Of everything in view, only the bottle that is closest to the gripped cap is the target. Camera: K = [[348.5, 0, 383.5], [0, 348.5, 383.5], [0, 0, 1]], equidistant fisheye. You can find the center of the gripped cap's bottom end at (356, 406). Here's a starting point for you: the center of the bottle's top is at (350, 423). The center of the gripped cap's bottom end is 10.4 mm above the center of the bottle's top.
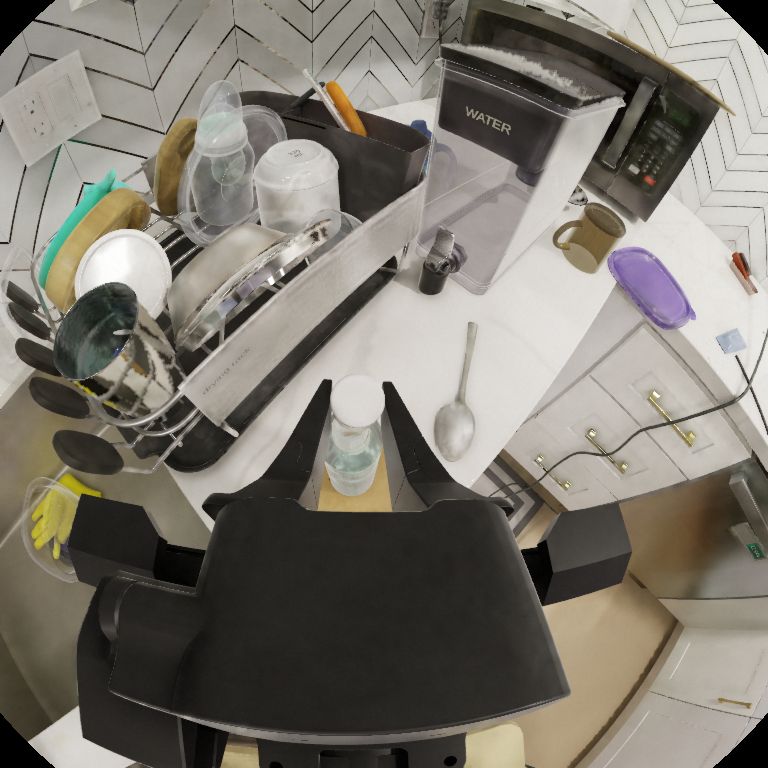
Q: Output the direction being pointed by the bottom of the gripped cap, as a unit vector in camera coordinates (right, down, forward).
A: [-0.09, 0.18, 0.98]
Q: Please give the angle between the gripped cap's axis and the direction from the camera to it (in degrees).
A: 7
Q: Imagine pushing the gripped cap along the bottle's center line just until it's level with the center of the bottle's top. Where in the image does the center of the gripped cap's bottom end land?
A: (356, 414)
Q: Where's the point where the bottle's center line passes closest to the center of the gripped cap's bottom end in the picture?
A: (350, 416)
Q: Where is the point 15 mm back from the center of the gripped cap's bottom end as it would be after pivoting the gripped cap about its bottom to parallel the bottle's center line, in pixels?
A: (357, 393)
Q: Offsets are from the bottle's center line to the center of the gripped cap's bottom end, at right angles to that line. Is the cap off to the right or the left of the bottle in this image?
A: The right
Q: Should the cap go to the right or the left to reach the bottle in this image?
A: The left
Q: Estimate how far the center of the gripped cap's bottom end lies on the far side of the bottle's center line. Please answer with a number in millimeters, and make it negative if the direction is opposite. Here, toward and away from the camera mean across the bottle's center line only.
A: +5
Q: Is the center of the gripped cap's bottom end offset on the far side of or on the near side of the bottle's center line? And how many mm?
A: 5 mm to the far side
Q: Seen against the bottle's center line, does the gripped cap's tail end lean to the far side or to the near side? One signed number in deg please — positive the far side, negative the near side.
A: -15
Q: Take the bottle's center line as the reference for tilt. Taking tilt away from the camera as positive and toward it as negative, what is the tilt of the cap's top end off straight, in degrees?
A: -15°
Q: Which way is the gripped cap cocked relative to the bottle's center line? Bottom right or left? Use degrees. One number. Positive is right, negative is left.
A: 0
